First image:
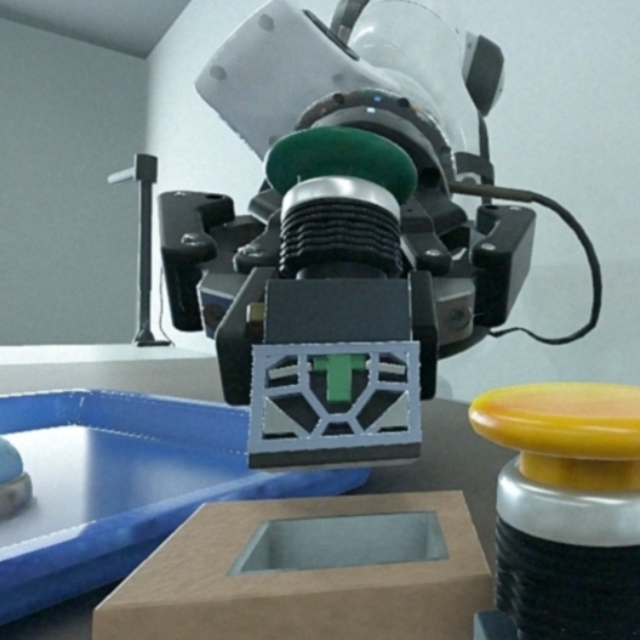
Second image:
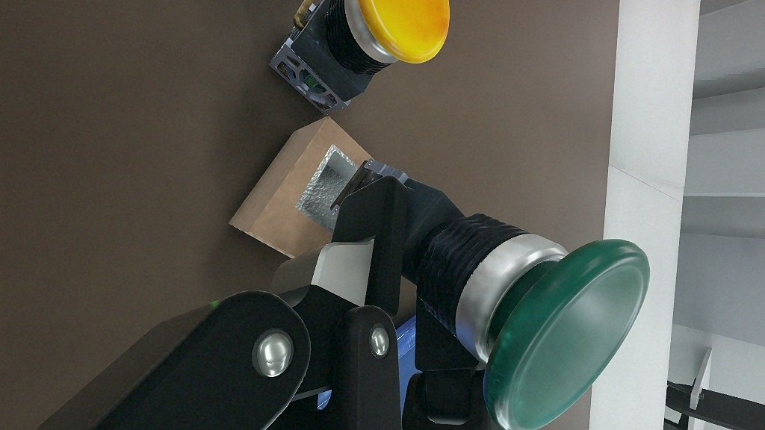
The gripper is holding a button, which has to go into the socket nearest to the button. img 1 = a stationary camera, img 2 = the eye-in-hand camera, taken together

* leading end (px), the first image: [341, 466]
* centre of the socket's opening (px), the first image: [348, 537]
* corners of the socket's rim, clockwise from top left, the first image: [270, 521], [431, 512], [438, 557], [239, 572]
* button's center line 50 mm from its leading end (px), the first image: [345, 264]
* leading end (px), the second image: [377, 208]
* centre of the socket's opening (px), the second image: [352, 204]
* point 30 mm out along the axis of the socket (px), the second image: [396, 207]
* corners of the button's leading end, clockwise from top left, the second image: [364, 158], [420, 209], [388, 250], [326, 207]
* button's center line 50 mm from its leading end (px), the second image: [466, 272]
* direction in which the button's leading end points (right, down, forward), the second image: [-0.46, -0.34, 0.82]
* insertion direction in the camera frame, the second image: [-0.61, -0.06, 0.79]
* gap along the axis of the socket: 16.3 mm
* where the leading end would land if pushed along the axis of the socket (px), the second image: [355, 207]
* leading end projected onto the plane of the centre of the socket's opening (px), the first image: [339, 538]
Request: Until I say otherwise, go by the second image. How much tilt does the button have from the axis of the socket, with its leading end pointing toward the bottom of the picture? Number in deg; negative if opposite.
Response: -16
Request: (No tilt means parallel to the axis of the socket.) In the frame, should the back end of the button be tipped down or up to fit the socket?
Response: up
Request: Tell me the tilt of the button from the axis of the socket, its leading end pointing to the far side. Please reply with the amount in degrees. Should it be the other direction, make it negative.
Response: 7
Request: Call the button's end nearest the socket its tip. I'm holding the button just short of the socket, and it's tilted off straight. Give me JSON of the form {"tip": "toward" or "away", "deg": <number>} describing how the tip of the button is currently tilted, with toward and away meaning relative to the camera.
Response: {"tip": "away", "deg": 7}
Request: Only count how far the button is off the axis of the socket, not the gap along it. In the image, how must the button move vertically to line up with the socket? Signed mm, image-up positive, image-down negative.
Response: +1.1 mm
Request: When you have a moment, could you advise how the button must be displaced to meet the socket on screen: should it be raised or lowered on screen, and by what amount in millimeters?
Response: Raised, 1.1 mm
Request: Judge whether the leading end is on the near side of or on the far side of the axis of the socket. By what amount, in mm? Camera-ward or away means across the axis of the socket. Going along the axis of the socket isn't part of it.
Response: far side, 1.8 mm
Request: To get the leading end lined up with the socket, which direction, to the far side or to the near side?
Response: near side
